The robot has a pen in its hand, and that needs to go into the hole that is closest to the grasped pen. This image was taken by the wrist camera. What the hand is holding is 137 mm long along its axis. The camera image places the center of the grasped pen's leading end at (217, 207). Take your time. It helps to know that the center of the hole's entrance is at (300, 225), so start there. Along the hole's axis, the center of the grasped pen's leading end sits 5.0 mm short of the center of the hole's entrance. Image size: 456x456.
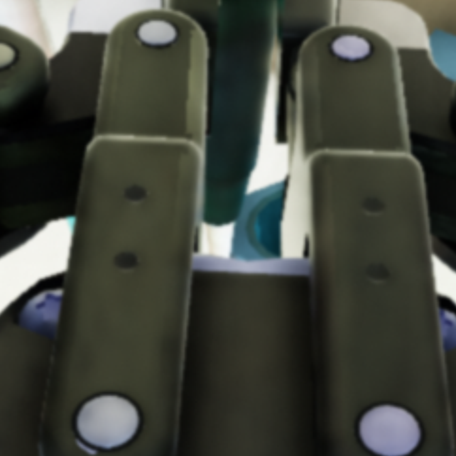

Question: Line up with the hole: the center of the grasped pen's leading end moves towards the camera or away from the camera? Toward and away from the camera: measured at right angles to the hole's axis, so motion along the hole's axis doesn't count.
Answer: Towards

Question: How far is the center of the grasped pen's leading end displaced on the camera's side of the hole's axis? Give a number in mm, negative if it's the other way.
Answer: -1.2

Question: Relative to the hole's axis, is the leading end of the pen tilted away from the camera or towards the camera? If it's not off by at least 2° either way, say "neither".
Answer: Away

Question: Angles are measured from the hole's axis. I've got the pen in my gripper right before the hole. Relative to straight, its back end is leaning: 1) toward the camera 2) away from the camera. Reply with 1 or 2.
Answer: 1

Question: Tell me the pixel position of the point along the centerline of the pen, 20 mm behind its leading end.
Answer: (226, 133)

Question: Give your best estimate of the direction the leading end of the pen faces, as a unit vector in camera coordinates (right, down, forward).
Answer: [-0.12, 0.66, 0.74]

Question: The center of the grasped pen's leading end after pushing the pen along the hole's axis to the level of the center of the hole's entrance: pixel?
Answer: (219, 226)
